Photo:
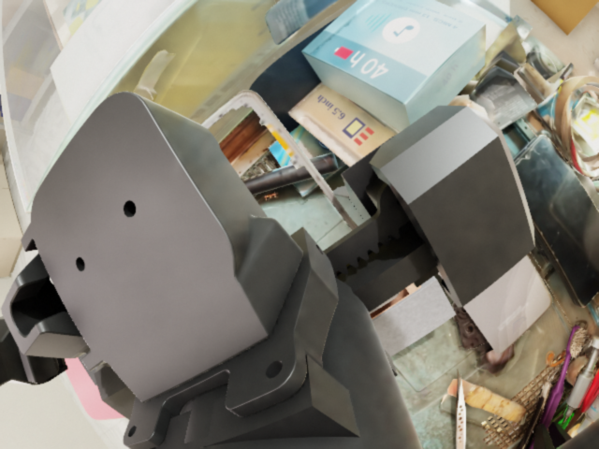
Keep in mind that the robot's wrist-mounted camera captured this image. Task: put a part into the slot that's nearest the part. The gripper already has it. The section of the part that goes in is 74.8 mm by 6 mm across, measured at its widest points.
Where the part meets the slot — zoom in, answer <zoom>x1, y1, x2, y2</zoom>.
<zoom>210, 120, 470, 380</zoom>
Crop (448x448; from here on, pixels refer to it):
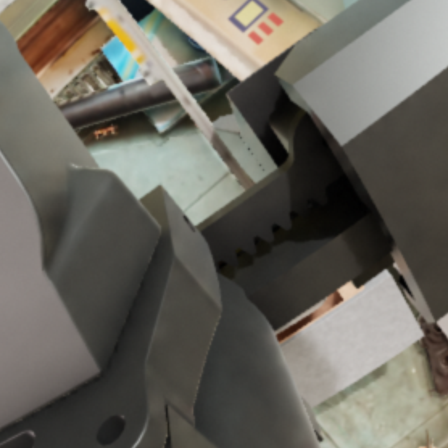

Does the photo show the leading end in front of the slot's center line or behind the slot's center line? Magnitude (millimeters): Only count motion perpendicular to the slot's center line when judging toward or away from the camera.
0.2 mm behind

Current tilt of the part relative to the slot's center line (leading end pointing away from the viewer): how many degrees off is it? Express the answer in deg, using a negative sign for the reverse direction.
3.4

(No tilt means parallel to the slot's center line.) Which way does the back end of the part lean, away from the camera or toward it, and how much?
Toward the camera, 3.4 degrees.
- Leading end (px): (254, 342)
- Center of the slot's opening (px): (258, 345)
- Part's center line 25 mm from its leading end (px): (222, 306)
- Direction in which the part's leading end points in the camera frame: [0.60, 0.73, 0.34]
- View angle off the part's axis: 49.7°
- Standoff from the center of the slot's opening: 2.4 mm
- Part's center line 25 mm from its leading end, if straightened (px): (221, 304)
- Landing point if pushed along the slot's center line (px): (257, 346)
